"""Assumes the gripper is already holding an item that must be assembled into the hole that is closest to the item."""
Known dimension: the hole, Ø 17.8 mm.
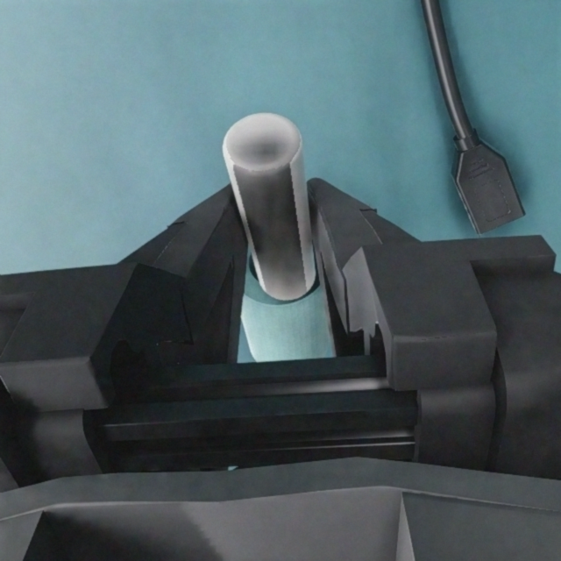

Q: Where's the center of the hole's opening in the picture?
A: [278, 261]
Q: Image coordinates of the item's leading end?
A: [287, 277]
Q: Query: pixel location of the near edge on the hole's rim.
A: [281, 287]
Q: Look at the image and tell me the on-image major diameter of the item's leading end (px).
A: 56
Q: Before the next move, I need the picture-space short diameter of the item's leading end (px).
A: 48
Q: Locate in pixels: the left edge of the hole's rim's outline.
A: [248, 265]
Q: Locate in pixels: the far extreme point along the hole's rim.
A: [275, 236]
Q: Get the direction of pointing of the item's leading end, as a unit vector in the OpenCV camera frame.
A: [0.09, 0.46, 0.88]
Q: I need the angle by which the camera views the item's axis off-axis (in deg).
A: 28
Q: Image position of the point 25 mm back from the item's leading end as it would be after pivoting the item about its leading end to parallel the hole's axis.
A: [281, 225]
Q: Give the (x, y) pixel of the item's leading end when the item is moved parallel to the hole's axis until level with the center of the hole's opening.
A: [287, 279]
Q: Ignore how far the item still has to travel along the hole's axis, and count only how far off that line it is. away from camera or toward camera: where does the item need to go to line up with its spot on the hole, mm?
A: away from camera, 6.6 mm
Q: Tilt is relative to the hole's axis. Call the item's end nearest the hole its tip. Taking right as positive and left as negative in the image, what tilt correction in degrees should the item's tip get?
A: -2°
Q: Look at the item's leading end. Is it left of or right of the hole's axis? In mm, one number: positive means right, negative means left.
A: 1.9
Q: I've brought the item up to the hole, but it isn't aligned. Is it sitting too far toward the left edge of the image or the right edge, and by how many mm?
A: The right edge, 1.9 mm
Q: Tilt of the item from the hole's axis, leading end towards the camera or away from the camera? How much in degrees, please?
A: 3 degrees away
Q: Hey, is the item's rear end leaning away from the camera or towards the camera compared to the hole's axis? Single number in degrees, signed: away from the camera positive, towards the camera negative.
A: -3
